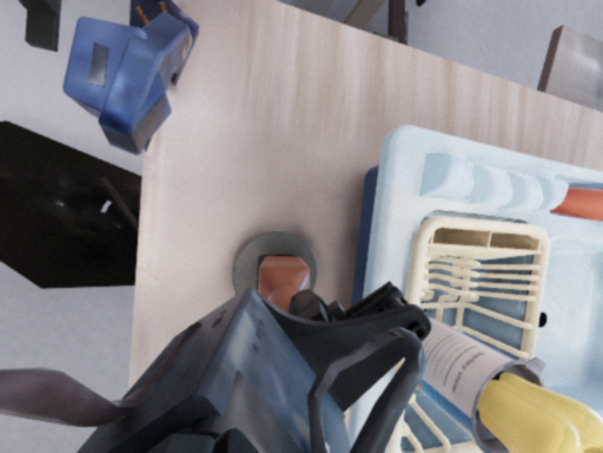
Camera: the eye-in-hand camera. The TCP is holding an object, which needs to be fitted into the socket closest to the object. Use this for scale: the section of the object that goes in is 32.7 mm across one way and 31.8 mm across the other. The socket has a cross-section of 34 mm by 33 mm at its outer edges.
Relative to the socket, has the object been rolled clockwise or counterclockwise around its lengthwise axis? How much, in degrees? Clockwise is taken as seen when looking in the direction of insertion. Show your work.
Across its leading end, its midline runs from [262, 274] to [302, 275]
Matched to the socket, that would run from [262, 273] to [302, 275]
So it's rolled about 2° counterclockwise
Answer: Counterclockwise, 2 degrees
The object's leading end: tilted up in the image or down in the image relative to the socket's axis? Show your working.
Leading end at [282, 274]
50 mm back along its center line: [283, 295]
If it were straight, that would be at [301, 291]
The difference has a component of 3.1 px down in the image
At about 1.51 px/mm, that's 3.1 / 1.51 = 2.1 mm
Its rear end leans asin(2.1 / 50) = 2° that way, so its leading end points up in the image
Answer: Up
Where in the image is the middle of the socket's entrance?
[277, 274]
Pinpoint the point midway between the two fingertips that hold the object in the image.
[288, 322]
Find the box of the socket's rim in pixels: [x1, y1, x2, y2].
[255, 254, 297, 293]
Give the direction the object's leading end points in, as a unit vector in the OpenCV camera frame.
[-0.08, -0.11, 0.99]
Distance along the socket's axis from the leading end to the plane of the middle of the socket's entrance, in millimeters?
Unclear at this size: roughly 0 to 18 mm. A closer look would help.
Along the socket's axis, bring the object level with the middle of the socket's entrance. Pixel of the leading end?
[280, 272]
